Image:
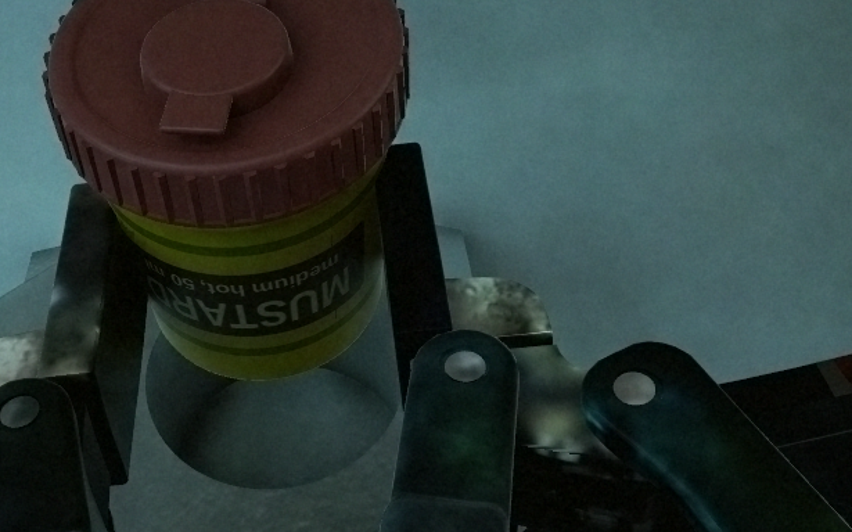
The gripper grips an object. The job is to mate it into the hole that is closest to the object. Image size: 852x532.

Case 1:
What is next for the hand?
It's lined up and straight, so guide it straight in.
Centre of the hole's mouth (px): (275, 369)
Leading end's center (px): (267, 284)
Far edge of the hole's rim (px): (259, 266)
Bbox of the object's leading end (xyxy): [153, 197, 382, 383]
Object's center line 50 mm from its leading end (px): (228, 62)
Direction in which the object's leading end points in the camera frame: [0.07, 0.69, 0.72]
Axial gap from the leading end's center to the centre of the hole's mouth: 24 mm
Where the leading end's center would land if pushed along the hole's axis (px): (280, 364)
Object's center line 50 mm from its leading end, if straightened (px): (233, 62)
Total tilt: 0.7°
